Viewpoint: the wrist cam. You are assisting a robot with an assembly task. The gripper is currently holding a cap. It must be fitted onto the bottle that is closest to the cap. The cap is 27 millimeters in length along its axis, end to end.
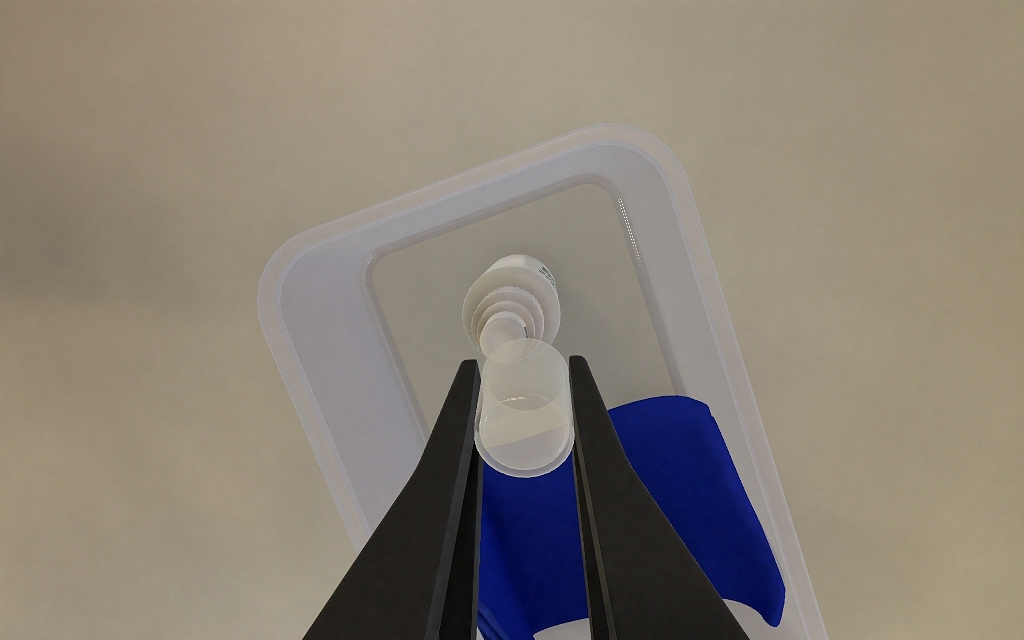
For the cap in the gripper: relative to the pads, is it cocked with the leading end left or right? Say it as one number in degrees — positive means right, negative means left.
0

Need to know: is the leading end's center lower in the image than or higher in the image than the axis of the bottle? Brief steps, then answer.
Leading end at (525, 376), bottle at (502, 341)
Gap along the axis ≈ 24.7 mm
Pushed straight on, it lands at (527, 354)
Its miss has a component of 12.3 px toward the bottom of the picture
Scale that way ≈ 3.39 px/mm
Offset = 12.3 / 3.39 = 3.6 mm
=> Lower

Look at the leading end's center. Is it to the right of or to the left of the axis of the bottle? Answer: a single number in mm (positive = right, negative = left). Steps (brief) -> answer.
Leading end at (525, 376), bottle at (502, 341)
Gap along the axis ≈ 24.7 mm
Pushed straight on, it lands at (527, 354)
Its miss has a component of 25.1 px right
Scale that way ≈ 3.46 px/mm
Offset = 25.1 / 3.46 = 7.3 mm
=> 7.3

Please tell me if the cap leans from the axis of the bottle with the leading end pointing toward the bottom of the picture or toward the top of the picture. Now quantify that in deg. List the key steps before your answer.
Leading end at (525, 376)
20 mm back along its center line: (524, 420)
If it were straight, that would be at (523, 400)
The difference has a component of 21.2 px toward the bottom of the picture
At about 4.42 px/mm, that's 21.2 / 4.42 = 4.8 mm
Its tail end leans asin(4.8 / 20) = 14° that way, so its leading end points toward the top of the picture
=> 14° up
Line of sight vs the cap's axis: 29°
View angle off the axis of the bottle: 12°
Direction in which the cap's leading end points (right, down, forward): [0.03, -0.40, 0.92]
